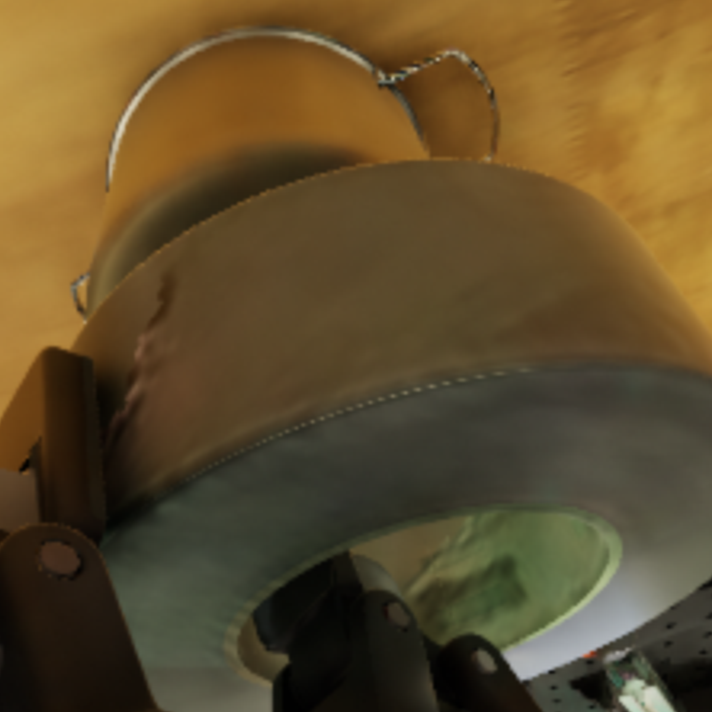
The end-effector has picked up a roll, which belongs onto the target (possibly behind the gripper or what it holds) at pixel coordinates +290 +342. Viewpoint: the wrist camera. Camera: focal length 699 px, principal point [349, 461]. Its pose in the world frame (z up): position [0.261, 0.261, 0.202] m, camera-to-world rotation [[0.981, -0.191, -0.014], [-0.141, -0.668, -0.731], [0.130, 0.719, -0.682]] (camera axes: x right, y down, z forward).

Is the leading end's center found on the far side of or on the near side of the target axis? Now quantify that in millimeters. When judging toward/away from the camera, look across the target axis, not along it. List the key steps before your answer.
Leading end at [371, 436], target at [290, 342]
Gap along the axis ≈ 16.2 mm
Pushed straight on, it lands at [361, 391]
Its miss has a component of 60.4 px to the far side
Scale that way ≈ 3.22 px/mm
Offset = 60.4 / 3.22 = 18.8 mm
Answer: Far side, 18.8 mm
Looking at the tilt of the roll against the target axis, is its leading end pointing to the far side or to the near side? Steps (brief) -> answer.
Leading end at [371, 436]
30 mm back along its center line: [404, 545]
If it were straight, that would be at [392, 536]
The difference has a component of 11.8 px to the far side
At about 2.83 px/mm, that's 11.8 / 2.83 = 4.2 mm
Its back end leans asin(4.2 / 30) = 8° that way, so its leading end points to the near side
Answer: Near side
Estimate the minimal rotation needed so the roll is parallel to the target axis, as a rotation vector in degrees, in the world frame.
[-8, -4, 0]
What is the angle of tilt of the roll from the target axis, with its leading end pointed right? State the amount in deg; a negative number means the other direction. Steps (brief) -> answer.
Leading end at [371, 436]
30 mm back along its center line: [404, 545]
If it were straight, that would be at [392, 536]
The difference has a component of 10.5 px right
At about 4.76 px/mm, that's 10.5 / 4.76 = 2.2 mm
Its back end leans asin(2.2 / 30) = 4° that way, so its leading end points left
Answer: -4
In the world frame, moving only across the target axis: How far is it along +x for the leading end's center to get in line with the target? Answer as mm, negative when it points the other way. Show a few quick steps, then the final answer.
Move right ≈ -14.9 mm, along [1.00, -0.03, 0.00]
Move to the far side ≈ -18.7 mm, along [-0.03, -1.00, 0.00]
x: -14.9 × 1.0 + -18.7 × -0.03 = -14.3 mm
Answer: -14.3
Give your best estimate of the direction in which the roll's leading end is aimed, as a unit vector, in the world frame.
[-0.07, 0.14, -0.99]
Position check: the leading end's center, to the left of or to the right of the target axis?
Right
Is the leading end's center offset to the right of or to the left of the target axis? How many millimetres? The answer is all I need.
Right, 14.9 mm
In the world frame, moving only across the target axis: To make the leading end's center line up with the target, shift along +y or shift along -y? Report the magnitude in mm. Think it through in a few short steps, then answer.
Move right ≈ -14.9 mm, along [1.00, -0.03, 0.00]
Move to the far side ≈ -18.7 mm, along [-0.03, -1.00, 0.00]
y: -14.9 × -0.03 + -18.7 × -1.0 = 19.1 mm
Answer: +y, 19.1 mm
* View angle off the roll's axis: 54°
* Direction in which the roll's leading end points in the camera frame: [-0.22, -0.79, 0.57]
